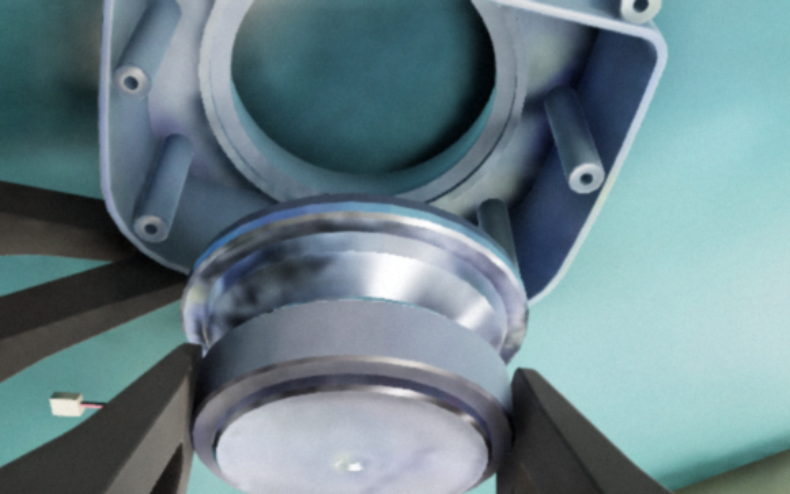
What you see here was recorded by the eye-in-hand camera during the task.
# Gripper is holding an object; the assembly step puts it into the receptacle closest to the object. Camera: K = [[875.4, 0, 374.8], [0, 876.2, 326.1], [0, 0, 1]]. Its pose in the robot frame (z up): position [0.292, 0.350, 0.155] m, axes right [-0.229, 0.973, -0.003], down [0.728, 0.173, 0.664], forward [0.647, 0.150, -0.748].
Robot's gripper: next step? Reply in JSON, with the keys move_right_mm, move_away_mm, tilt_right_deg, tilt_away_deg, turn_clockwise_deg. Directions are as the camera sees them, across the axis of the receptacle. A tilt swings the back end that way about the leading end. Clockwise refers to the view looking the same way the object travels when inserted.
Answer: {"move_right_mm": 0.1, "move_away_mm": -18.1, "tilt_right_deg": -1, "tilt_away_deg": -12, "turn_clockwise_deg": 0}
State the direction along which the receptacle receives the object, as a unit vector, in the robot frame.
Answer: [0.00, 0.00, -1.00]
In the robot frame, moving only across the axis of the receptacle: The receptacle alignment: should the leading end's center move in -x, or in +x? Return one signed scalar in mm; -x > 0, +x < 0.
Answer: 18
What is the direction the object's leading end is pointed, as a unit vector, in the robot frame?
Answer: [-0.21, -0.05, -0.98]
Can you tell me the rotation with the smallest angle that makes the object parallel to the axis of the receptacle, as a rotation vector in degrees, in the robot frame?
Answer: [3, -12, 0]
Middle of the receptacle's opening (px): [360, 160]
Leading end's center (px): [355, 311]
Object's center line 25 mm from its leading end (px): [352, 455]
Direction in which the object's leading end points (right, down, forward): [0.00, -0.81, 0.59]
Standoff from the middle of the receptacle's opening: 15 mm
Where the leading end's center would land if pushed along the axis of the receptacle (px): [357, 253]
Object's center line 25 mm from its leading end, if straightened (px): [351, 433]
